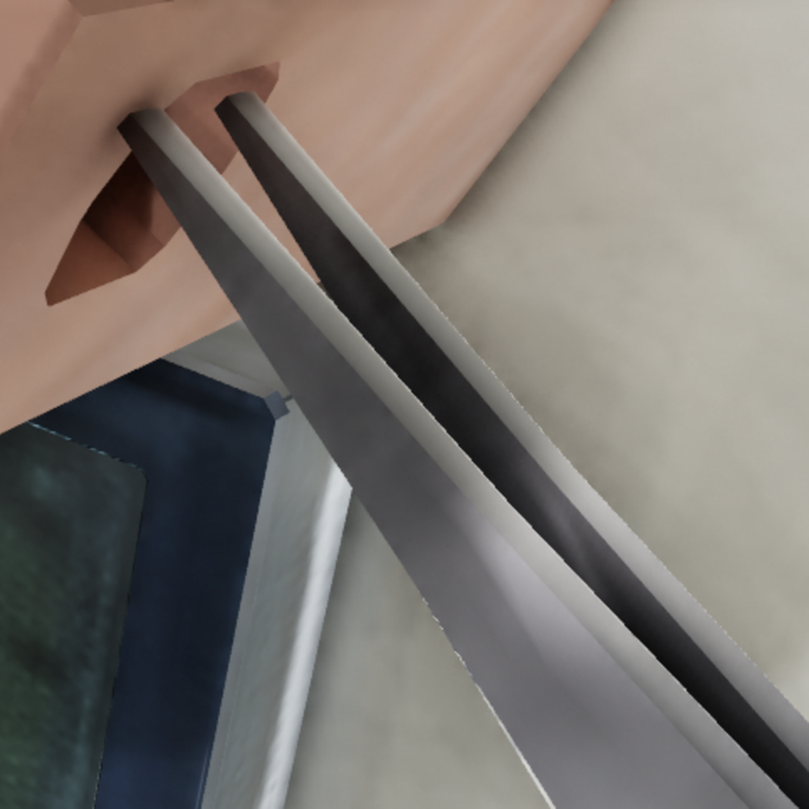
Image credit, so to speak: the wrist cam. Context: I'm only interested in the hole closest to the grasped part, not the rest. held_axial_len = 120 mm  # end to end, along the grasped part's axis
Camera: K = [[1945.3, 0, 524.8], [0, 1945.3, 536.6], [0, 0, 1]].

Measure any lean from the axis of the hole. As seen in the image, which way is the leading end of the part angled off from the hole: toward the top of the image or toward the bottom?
top
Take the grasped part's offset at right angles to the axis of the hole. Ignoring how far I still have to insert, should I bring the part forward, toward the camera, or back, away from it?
I should bring it back.
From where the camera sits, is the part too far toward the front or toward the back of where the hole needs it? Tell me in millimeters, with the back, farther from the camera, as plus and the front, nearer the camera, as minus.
-5.0 mm
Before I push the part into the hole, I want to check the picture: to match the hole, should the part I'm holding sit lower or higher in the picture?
lower
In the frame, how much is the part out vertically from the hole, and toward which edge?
2.6 mm, toward the top edge
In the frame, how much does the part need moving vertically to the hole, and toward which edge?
2.6 mm, toward the bottom edge
